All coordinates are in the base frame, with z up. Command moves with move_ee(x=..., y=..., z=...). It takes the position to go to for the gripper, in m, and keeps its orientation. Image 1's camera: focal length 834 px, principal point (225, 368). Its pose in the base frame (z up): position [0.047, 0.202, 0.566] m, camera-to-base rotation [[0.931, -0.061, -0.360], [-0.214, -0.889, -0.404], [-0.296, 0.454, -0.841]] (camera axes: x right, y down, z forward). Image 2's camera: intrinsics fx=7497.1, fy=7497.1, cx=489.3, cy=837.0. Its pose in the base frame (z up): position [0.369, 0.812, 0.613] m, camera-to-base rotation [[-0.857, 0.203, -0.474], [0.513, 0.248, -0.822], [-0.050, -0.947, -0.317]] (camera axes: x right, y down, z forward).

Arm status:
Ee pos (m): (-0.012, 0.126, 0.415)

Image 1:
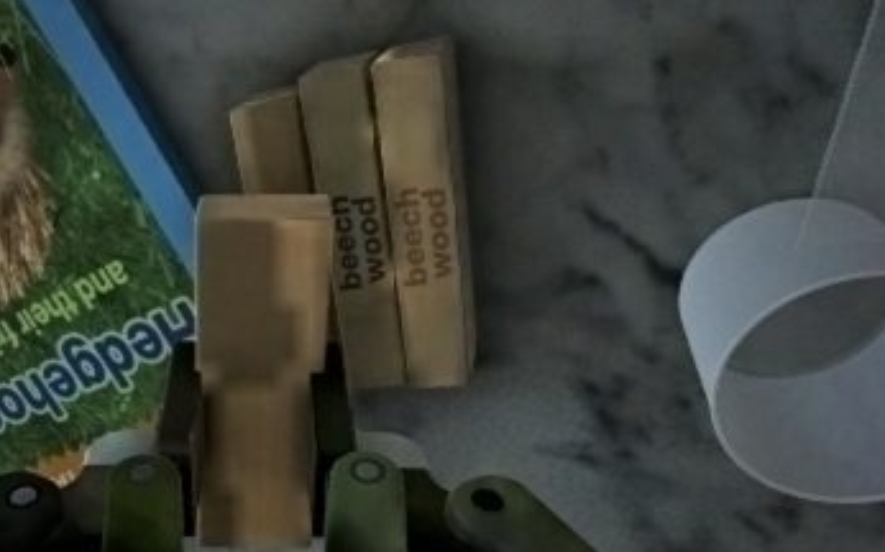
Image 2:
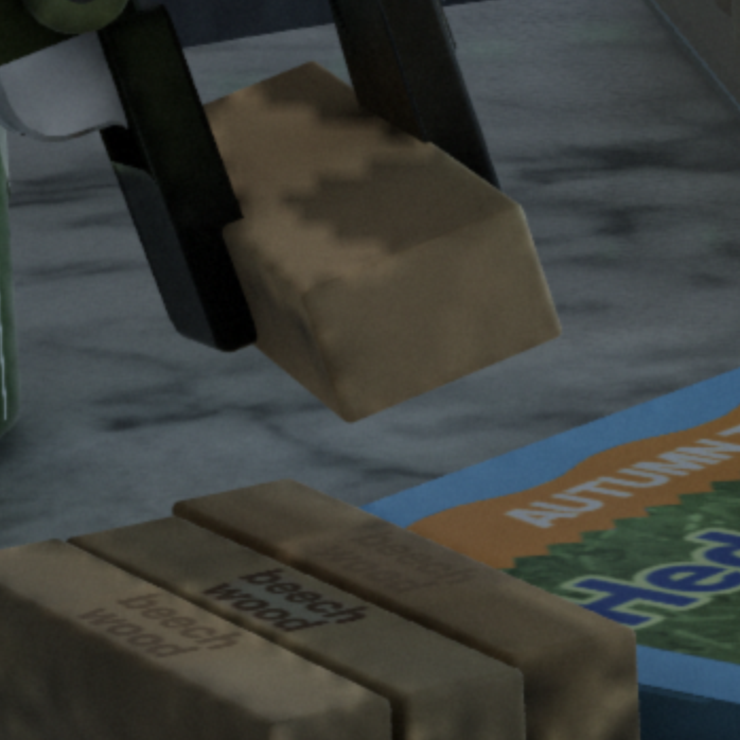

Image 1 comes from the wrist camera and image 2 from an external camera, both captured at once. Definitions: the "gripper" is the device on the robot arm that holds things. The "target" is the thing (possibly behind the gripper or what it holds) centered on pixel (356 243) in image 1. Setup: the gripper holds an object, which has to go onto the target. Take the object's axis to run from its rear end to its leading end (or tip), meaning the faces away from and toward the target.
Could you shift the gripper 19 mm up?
move_ee(x=-0.012, y=0.126, z=0.434)
